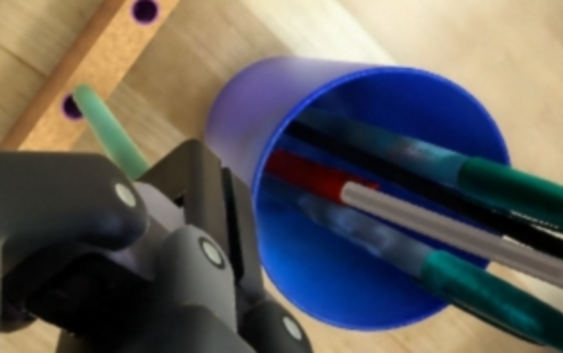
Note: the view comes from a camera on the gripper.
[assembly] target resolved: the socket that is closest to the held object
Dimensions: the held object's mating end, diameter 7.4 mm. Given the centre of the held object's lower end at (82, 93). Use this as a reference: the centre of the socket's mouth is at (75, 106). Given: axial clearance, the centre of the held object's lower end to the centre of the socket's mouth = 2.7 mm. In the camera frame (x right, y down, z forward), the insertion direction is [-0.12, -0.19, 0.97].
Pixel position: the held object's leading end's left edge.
(72, 93)

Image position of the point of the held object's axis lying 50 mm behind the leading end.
(104, 124)

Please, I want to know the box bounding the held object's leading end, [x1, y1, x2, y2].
[72, 83, 93, 104]

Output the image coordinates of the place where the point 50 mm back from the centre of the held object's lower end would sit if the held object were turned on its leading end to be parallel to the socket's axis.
(103, 123)

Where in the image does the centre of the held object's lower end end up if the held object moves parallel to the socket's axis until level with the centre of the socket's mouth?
(81, 92)

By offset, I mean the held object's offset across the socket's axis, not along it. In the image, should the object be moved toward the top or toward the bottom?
Bottom

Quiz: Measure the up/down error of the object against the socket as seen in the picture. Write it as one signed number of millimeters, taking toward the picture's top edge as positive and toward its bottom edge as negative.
+4.8 mm
